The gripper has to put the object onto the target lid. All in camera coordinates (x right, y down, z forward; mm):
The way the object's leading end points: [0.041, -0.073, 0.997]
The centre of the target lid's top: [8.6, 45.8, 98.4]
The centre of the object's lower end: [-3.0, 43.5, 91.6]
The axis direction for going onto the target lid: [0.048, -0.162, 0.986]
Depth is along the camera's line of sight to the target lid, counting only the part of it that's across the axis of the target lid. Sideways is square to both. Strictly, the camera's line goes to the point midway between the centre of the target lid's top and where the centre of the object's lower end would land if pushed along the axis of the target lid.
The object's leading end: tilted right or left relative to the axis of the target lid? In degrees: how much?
0°
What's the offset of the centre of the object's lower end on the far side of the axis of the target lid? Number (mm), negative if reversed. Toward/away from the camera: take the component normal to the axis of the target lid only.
-3.1
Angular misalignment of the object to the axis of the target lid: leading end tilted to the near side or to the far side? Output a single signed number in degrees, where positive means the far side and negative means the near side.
5
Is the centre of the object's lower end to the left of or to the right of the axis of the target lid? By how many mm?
Left, 11.4 mm
